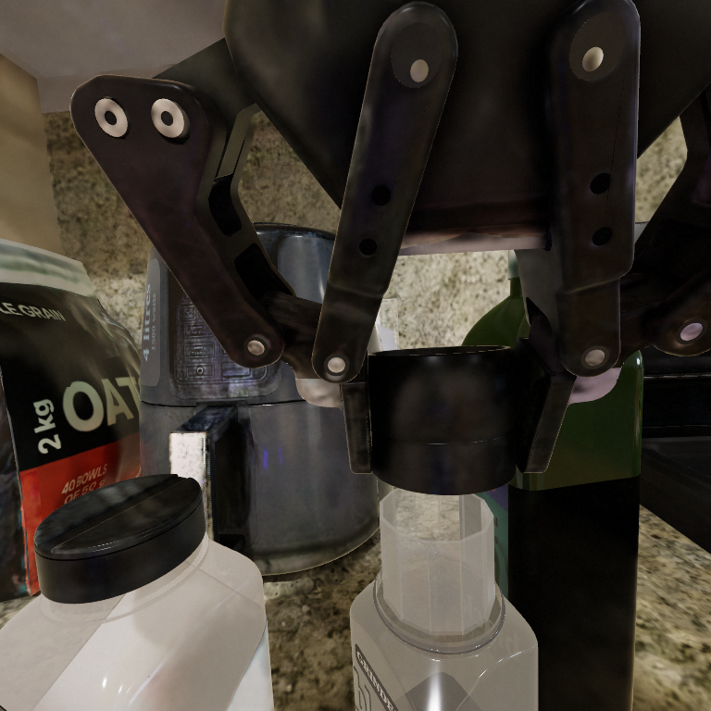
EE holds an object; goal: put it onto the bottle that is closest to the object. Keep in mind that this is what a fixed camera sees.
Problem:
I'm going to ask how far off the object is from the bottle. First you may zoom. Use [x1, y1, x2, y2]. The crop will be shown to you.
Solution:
[290, 290, 640, 640]
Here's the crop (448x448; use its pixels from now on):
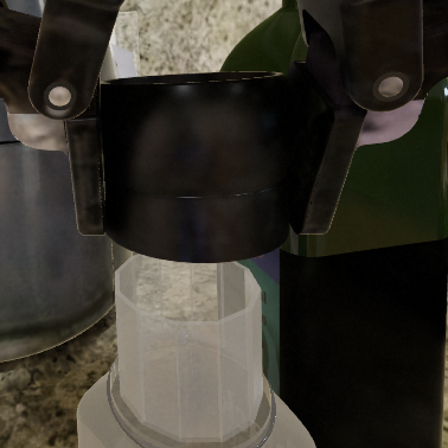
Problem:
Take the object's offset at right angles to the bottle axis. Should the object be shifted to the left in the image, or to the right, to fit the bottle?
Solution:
It should be shifted to the left.
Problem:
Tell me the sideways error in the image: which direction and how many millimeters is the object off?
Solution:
Right, 3 mm
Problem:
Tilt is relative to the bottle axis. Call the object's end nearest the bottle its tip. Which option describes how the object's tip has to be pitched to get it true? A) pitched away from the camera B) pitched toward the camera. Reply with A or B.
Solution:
A
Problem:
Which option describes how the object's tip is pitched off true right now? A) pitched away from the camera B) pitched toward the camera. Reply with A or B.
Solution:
B
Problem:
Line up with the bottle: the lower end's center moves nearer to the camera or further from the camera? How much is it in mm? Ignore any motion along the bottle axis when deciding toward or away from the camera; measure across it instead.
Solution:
8 mm further
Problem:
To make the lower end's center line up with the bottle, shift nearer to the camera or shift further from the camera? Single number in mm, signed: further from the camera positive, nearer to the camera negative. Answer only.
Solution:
8
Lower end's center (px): [192, 223]
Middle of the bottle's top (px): [184, 280]
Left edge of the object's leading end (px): [105, 221]
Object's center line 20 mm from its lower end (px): [188, 149]
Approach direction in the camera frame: [0.06, 0.99, 0.10]
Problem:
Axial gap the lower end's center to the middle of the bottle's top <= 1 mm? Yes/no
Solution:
No
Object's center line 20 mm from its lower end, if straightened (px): [189, 150]
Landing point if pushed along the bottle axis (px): [194, 296]
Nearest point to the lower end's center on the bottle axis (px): [181, 211]
